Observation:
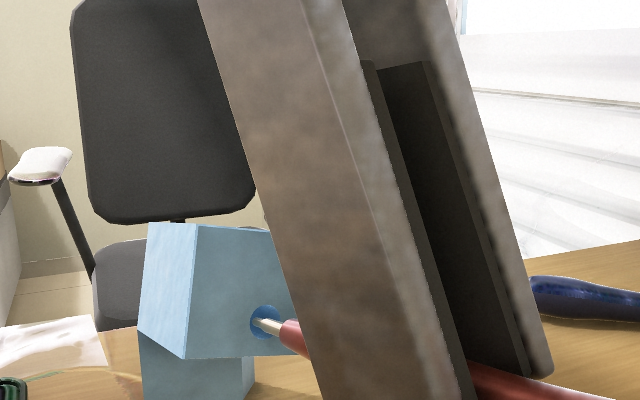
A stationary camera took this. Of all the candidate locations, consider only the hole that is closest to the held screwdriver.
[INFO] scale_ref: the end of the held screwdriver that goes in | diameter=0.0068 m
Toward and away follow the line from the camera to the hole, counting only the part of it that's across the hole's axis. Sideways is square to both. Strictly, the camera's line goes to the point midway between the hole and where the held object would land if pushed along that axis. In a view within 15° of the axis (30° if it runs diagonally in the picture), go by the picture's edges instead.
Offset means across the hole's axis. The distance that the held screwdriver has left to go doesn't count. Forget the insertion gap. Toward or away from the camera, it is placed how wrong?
Too much toward the camera

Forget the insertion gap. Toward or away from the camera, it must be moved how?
Away from the camera

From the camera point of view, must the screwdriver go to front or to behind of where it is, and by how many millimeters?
To behind, 4.6 mm
